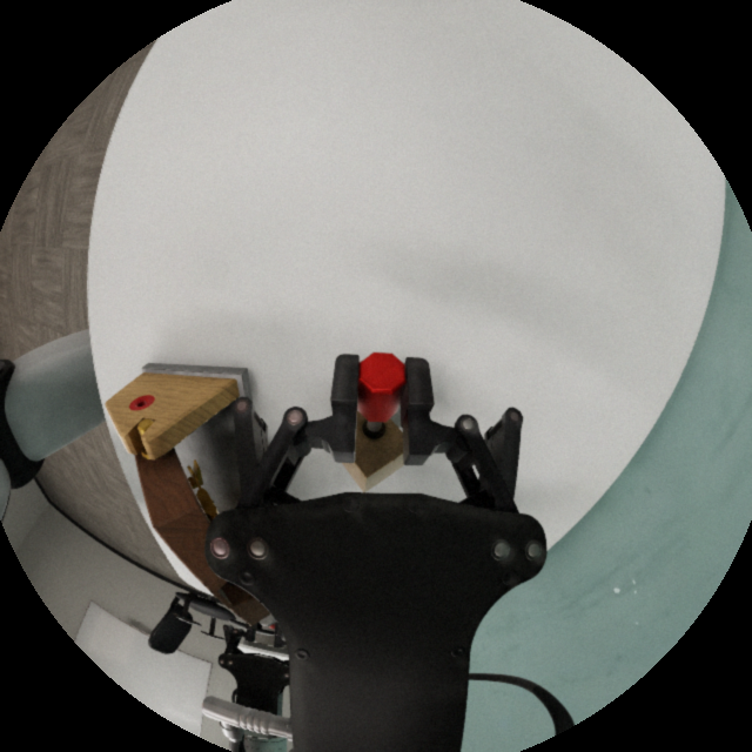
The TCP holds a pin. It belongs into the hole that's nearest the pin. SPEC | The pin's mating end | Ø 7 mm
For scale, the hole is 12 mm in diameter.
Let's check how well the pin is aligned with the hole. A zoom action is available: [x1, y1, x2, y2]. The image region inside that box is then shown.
[320, 350, 440, 470]
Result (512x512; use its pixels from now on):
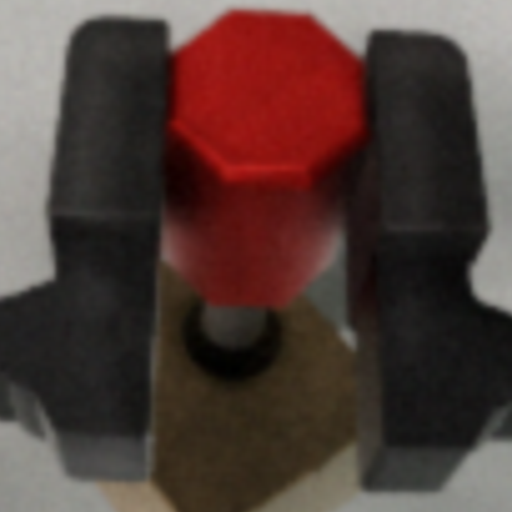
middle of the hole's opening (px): (232, 334)
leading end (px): (232, 324)
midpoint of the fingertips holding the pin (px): (261, 70)
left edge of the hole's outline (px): (182, 326)
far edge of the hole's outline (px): (239, 291)
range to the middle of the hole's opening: 14.1 cm
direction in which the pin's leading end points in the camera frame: [-0.06, 0.49, 0.87]
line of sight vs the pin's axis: 19.1°
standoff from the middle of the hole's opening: 2.2 mm
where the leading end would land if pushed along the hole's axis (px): (231, 333)
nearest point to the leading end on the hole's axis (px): (233, 325)
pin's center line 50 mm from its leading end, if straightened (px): (277, 37)

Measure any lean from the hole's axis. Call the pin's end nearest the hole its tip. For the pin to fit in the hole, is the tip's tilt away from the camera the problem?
Yes

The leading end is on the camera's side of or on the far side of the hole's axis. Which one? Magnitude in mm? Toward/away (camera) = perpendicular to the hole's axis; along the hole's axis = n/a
far side, 0.1 mm
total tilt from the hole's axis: 9.4°
